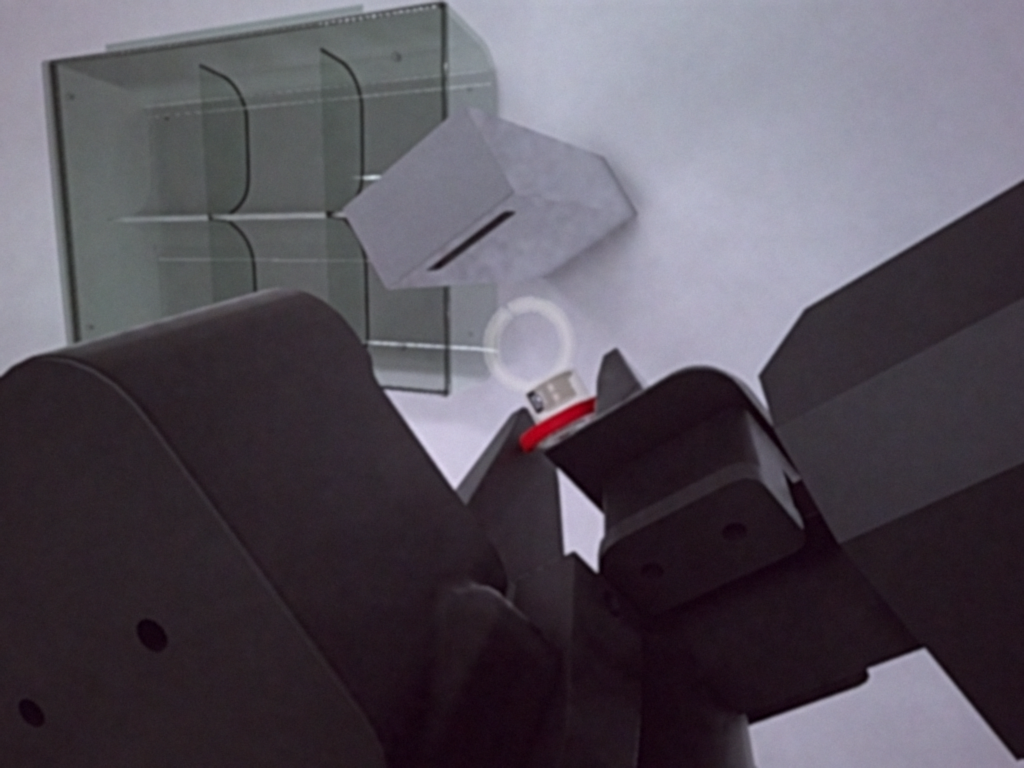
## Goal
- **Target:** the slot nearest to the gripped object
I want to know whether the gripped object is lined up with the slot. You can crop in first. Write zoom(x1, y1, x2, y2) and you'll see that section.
zoom(300, 70, 690, 460)
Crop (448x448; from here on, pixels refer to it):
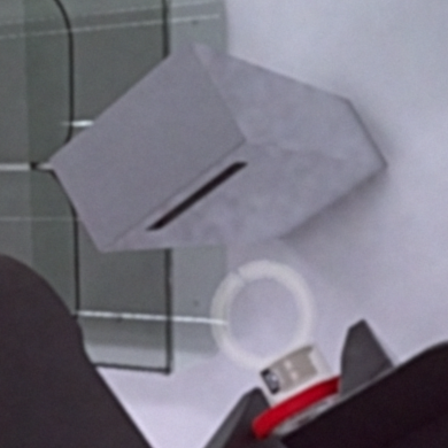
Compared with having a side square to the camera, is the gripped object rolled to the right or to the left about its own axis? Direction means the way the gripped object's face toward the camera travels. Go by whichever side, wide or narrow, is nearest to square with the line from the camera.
Left
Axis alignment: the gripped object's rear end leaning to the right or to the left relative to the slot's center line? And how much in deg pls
1° left
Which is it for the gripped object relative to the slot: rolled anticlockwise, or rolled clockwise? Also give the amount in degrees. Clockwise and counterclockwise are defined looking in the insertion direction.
6° clockwise
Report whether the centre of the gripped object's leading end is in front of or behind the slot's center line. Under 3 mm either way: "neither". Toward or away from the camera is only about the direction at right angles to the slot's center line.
neither
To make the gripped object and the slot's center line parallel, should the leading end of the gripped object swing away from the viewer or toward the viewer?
Toward
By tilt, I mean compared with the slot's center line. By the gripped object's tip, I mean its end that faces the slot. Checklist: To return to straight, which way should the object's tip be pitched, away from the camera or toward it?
The tip should be pitched 7° toward the camera.
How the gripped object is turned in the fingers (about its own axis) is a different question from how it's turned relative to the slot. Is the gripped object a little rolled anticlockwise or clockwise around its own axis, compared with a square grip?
Clockwise
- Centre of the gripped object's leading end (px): (237, 270)
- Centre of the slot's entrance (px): (195, 197)
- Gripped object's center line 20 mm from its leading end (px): (282, 352)
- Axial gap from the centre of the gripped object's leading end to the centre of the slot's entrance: 18 mm
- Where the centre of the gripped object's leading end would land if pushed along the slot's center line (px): (195, 197)
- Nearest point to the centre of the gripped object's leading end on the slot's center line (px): (237, 270)
